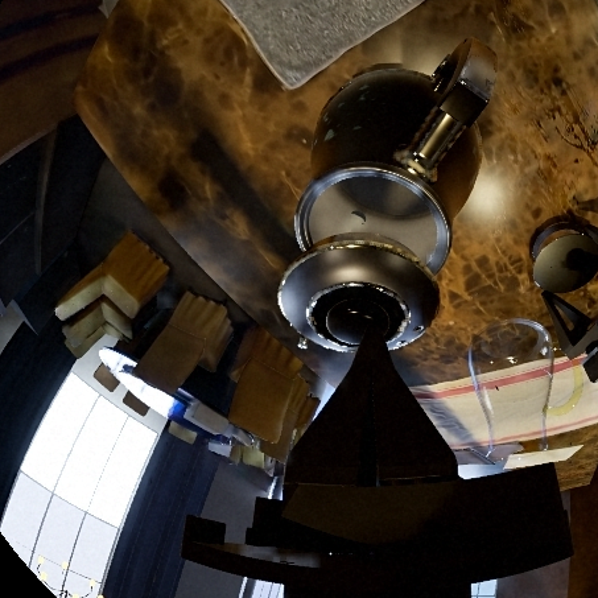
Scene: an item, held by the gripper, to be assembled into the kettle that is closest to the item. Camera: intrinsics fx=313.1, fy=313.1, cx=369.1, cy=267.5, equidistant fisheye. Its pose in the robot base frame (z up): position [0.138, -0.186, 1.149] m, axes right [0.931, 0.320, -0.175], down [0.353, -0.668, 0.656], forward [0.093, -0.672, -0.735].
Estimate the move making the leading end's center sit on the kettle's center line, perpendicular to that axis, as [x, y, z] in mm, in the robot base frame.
[-2.6, 8.9, 0.0]
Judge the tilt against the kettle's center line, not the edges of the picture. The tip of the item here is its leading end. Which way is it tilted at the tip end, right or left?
left
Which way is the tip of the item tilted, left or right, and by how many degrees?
Left, 9 degrees
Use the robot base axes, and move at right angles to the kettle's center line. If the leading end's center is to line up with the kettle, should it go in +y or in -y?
+y
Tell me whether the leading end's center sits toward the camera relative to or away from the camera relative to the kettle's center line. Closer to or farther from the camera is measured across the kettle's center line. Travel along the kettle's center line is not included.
away
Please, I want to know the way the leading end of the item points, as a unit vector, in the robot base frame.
[-0.15, -0.05, -0.99]
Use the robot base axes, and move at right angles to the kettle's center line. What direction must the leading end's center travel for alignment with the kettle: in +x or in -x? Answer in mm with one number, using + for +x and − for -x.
-3
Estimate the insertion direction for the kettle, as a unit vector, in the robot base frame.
[0.00, 0.00, -1.00]
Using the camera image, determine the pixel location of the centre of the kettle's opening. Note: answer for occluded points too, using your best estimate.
[370, 240]
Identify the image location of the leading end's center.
[359, 286]
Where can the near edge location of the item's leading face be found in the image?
[375, 232]
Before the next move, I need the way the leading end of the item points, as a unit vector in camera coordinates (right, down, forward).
[0.02, -0.66, 0.75]
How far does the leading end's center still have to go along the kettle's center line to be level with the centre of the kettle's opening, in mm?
28 mm
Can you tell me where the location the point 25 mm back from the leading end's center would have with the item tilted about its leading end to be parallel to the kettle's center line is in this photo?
[349, 324]
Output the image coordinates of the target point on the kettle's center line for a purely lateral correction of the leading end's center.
[360, 273]
